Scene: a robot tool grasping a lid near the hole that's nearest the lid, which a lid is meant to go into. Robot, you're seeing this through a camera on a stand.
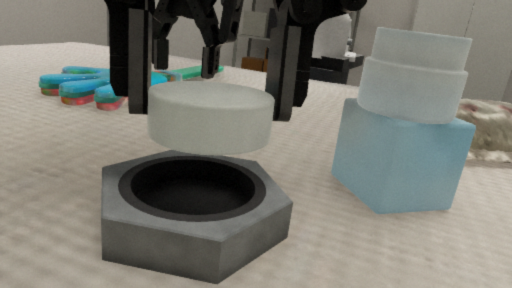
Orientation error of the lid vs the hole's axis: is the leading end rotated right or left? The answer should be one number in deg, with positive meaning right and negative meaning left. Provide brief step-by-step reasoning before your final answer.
Leading end at [210, 134]
10 mm back along its center line: [211, 111]
If it were straight, that would be at [211, 111]
The difference has a component of 0.5 px left
At about 2.47 px/mm, that's 0.5 / 2.47 = 0.2 mm
Its rear end leans asin(0.2 / 10) = 1° that way, so its leading end points right
So: 1
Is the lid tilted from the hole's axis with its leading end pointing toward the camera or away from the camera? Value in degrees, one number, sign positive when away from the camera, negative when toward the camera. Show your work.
If it were straight, the lid would be seen about 71° from end-on
It's seen about 73° from end-on
Its rear end leans 73 - 71 = 2° away from the camera, so its leading end points toward the camera
So: -2
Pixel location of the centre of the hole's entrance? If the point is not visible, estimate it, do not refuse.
[194, 183]
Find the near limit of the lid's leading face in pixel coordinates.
[209, 156]
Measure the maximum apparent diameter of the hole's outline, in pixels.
124 px
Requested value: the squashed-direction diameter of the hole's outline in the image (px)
55 px
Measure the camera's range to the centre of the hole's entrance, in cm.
16.7 cm
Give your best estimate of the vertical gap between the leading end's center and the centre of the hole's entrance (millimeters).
23.2 mm
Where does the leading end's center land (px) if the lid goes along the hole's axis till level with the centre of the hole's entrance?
[206, 184]
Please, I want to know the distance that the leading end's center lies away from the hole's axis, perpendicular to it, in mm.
5.1 mm
